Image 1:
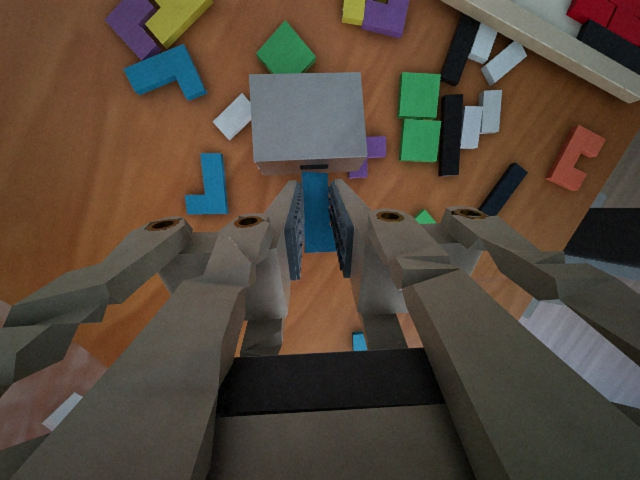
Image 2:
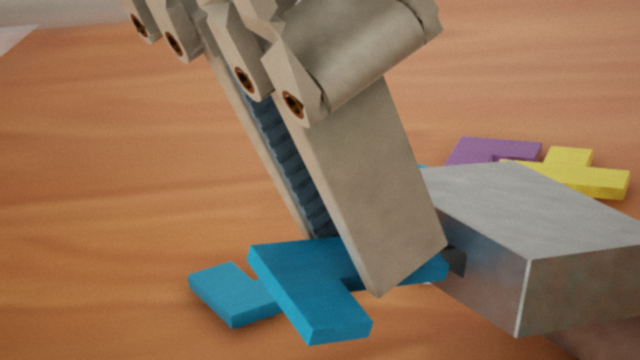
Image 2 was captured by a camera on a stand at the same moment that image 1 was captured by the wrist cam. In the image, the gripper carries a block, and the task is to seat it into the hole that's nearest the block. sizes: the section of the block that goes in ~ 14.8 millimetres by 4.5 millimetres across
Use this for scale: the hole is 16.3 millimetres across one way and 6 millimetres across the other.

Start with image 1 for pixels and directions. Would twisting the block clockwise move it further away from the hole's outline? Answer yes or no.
Yes
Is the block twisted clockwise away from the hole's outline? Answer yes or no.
Yes
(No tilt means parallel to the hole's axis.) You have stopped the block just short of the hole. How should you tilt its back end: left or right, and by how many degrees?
Right, 1.6°
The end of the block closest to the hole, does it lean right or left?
It leans right.
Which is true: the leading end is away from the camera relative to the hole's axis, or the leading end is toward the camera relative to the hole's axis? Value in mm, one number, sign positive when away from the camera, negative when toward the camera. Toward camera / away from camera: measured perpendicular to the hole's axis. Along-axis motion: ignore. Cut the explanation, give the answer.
0
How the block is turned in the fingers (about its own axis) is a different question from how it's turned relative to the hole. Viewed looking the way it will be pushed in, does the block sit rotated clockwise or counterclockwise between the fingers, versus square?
clockwise
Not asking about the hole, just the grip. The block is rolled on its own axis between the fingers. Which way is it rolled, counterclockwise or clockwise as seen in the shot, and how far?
Clockwise, 15.5°
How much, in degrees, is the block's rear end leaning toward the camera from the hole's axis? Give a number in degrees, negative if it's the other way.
0.3
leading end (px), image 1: (314, 173)
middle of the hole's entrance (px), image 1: (314, 167)
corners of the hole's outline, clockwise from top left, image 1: (299, 165), (329, 164), (328, 168), (300, 169)
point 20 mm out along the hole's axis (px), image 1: (316, 201)
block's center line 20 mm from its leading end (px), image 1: (315, 208)
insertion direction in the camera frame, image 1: [-0.07, -1.00, 0.04]
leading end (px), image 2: (430, 254)
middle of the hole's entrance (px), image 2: (443, 253)
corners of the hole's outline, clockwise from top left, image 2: (425, 229), (467, 254), (463, 278), (421, 252)
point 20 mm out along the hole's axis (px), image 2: (374, 262)
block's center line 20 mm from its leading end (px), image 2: (358, 262)
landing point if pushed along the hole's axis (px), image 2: (443, 252)
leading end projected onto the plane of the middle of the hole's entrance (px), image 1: (313, 166)
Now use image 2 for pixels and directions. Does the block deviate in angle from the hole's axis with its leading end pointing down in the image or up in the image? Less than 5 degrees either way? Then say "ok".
ok
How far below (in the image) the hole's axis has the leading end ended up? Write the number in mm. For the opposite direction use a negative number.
0
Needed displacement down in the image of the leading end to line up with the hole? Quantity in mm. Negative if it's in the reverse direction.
0
